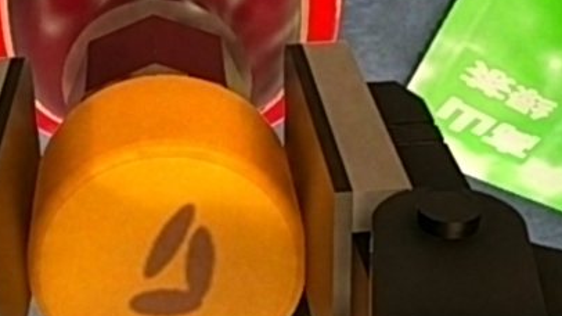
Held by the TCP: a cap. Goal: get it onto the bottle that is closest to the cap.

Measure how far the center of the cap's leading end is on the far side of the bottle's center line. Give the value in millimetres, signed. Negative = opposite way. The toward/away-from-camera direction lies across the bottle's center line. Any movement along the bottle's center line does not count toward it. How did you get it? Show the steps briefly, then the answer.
Leading end at (164, 191), bottle at (159, 149)
Gap along the axis ≈ 12.7 mm
Pushed straight on, it lands at (162, 135)
Its miss has a component of 13.8 px closer to the camera
Scale that way ≈ 6.61 px/mm
Offset = 13.8 / 6.61 = 2.1 mm
So: -2.1

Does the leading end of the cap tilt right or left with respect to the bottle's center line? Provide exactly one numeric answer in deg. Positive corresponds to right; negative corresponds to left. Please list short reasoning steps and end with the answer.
Leading end at (164, 191)
10 mm back along its center line: (166, 234)
If it were straight, that would be at (166, 242)
The difference has a component of 0.6 px right
At about 8.97 px/mm, that's 0.6 / 8.97 = 0.1 mm
Its tail end leans asin(0.1 / 10) = 1° that way, so its leading end points left
So: -1

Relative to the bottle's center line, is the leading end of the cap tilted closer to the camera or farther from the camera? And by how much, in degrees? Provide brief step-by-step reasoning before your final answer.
If it were straight, the cap would be seen about 34° from end-on
It's seen about 28° from end-on
Its tail end leans 34 - 28 = 6° closer to the camera, so its leading end points farther from the camera
So: 6° farther

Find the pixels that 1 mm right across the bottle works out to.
7.7

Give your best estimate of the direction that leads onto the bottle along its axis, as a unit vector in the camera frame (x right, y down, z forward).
[-0.04, -0.51, 0.86]

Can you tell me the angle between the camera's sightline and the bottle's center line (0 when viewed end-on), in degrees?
32

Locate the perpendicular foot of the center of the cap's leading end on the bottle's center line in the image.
(160, 206)

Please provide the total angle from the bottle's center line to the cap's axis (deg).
6
